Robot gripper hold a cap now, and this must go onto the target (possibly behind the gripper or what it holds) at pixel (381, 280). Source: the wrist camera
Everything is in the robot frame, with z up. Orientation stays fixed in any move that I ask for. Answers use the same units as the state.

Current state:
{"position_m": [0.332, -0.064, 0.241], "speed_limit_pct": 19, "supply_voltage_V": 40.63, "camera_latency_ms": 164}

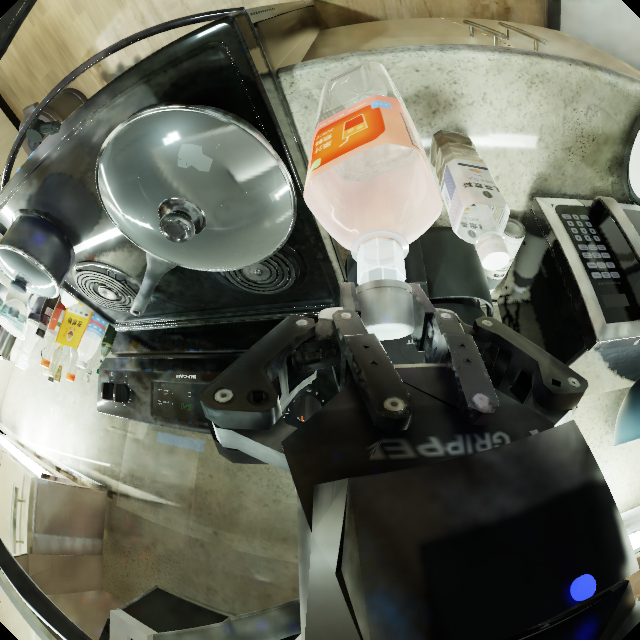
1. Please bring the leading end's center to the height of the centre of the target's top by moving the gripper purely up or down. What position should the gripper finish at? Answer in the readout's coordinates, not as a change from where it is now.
[0.332, -0.064, 0.236]
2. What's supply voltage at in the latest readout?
40.63 V
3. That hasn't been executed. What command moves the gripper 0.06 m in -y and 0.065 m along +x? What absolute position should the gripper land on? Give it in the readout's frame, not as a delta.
[0.397, -0.124, 0.241]
